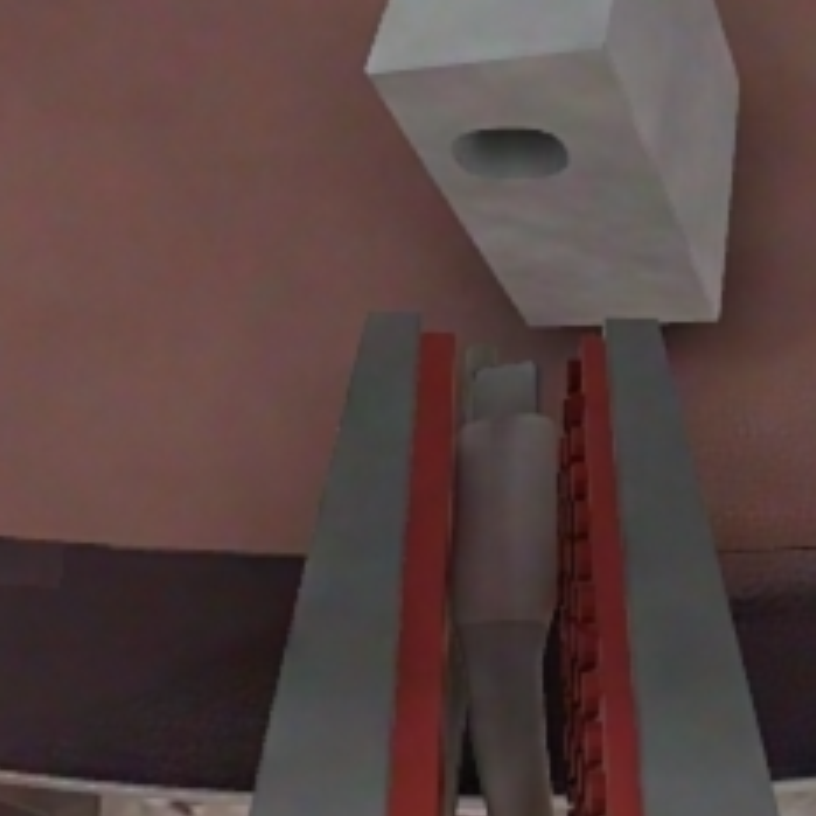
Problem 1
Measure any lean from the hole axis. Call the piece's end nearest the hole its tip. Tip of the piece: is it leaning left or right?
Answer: Left.

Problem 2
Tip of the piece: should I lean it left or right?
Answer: Right.

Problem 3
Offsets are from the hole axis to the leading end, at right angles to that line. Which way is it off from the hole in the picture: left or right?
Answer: Right

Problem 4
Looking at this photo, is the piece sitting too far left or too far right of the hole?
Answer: It's sitting too far right.

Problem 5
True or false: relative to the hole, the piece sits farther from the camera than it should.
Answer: True

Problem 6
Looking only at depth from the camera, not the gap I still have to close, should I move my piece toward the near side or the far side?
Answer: Toward the near side.

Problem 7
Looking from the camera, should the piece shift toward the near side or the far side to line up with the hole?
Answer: Near side
